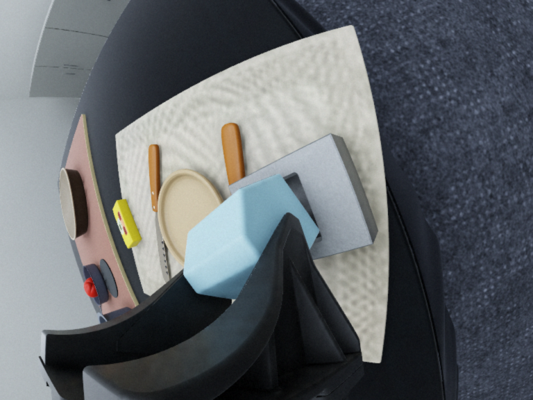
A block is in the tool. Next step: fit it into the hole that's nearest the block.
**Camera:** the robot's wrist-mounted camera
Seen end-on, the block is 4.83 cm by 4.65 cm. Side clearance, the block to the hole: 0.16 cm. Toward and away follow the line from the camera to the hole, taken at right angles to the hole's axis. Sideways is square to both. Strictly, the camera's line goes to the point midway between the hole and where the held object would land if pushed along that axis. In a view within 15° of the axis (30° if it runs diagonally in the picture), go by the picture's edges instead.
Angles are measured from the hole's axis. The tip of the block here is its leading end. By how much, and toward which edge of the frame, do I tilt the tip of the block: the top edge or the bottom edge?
8° toward the bottom edge
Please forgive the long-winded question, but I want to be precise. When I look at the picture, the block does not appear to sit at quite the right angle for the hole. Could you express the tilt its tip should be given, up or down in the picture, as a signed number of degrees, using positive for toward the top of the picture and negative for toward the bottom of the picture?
-8°
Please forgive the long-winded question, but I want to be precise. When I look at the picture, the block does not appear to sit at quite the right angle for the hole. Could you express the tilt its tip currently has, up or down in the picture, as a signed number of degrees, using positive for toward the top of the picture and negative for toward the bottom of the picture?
+8°
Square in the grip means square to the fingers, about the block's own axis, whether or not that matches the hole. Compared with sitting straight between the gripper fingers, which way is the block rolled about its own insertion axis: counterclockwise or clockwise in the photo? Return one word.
counterclockwise
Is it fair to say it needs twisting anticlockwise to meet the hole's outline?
No
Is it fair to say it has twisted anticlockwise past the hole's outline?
Yes
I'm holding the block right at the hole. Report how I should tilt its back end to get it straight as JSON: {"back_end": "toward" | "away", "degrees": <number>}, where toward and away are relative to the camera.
{"back_end": "away", "degrees": 6}
